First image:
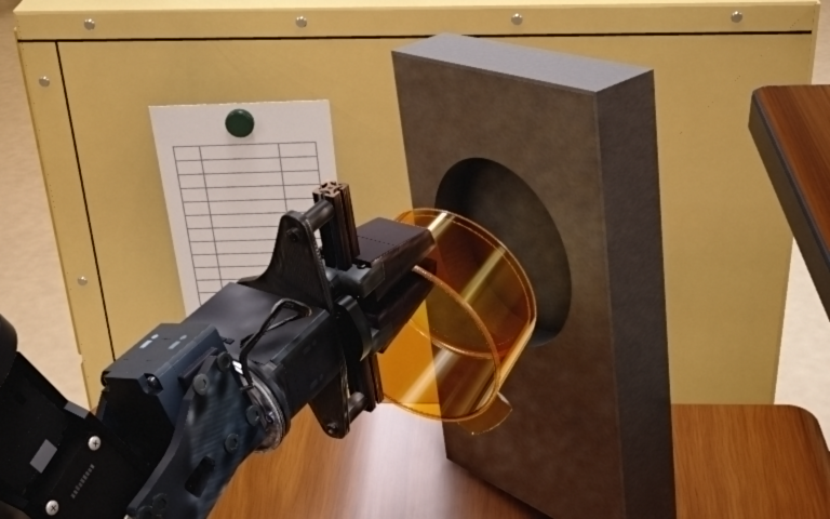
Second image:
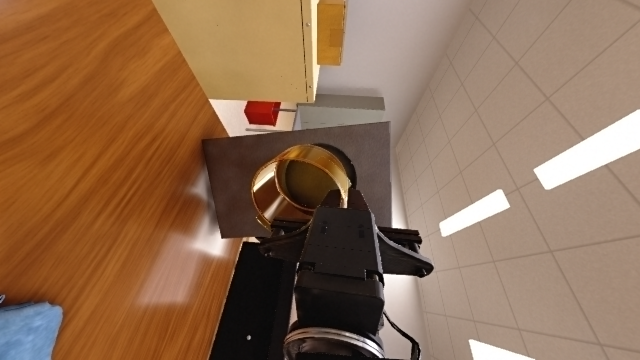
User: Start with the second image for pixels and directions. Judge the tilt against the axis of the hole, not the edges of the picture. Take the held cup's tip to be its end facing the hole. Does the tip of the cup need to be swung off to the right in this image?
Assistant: No.
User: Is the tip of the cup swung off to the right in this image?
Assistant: Yes.
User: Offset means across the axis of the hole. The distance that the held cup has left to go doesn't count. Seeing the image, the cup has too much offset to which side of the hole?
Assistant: The left
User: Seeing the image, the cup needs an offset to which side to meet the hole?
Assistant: The right
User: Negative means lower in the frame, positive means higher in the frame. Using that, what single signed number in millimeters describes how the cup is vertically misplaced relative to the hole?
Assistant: +5 mm
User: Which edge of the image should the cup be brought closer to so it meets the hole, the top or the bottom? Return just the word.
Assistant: bottom
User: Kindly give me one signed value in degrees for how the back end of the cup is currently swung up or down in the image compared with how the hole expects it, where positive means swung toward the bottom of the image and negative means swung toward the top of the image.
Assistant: +19°
